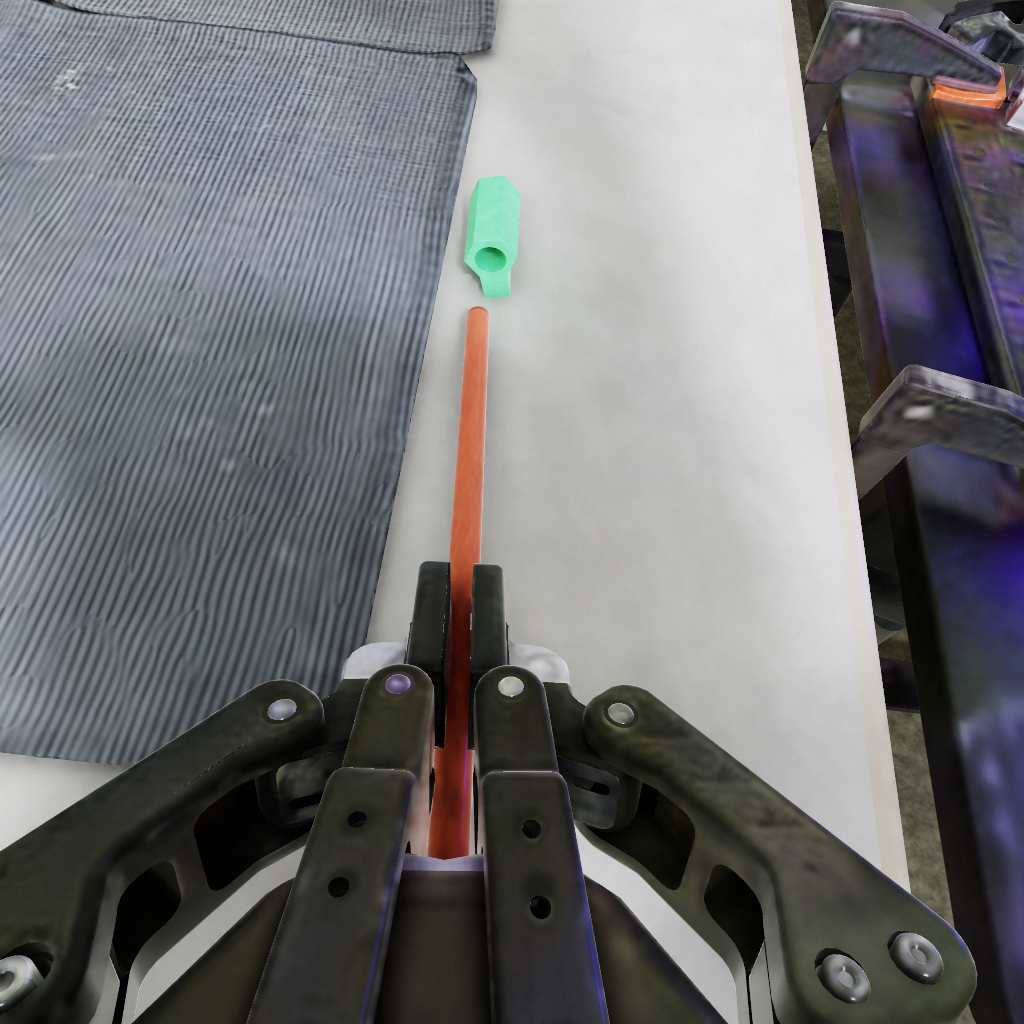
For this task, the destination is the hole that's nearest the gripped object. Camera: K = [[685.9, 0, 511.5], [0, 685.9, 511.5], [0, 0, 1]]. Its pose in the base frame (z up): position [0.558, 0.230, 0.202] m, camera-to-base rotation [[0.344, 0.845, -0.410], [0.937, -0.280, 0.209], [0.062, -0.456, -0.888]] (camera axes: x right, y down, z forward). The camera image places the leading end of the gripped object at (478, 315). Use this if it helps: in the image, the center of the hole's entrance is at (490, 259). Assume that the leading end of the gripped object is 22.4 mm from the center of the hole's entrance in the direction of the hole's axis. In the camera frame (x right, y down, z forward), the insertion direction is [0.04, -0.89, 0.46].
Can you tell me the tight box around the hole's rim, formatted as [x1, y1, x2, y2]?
[474, 247, 506, 272]
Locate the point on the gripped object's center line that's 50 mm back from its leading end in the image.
(473, 406)
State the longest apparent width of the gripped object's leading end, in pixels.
23 px
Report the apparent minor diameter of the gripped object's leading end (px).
19 px
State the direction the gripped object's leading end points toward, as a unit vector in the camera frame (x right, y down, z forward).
[0.00, -0.76, 0.66]
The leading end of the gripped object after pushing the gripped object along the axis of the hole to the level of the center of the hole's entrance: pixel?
(482, 270)
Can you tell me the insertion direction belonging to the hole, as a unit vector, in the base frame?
[-0.92, 0.38, 0.00]
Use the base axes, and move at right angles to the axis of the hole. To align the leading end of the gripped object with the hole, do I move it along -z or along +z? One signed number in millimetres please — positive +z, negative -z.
+5.4
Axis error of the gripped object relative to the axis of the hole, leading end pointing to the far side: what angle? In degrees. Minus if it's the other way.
+14
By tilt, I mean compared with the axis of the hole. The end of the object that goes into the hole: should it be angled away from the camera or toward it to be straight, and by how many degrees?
Toward the camera, 14°
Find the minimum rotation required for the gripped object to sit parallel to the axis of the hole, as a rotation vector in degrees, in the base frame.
[5, 13, -1]
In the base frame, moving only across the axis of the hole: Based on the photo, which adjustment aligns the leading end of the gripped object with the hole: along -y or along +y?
+y
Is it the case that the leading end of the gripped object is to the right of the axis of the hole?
no
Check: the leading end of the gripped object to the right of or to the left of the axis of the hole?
left
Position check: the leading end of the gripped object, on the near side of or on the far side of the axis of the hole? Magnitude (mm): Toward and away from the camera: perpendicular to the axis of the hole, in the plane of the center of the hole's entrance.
far side, 5.5 mm
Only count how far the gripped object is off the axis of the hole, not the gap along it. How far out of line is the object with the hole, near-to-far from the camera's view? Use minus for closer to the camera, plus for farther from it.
+5.5 mm
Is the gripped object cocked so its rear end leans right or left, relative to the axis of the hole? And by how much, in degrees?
right, 1°
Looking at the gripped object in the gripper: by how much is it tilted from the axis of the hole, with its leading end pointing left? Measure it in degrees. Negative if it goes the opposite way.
+1
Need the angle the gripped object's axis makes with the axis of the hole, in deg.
14°
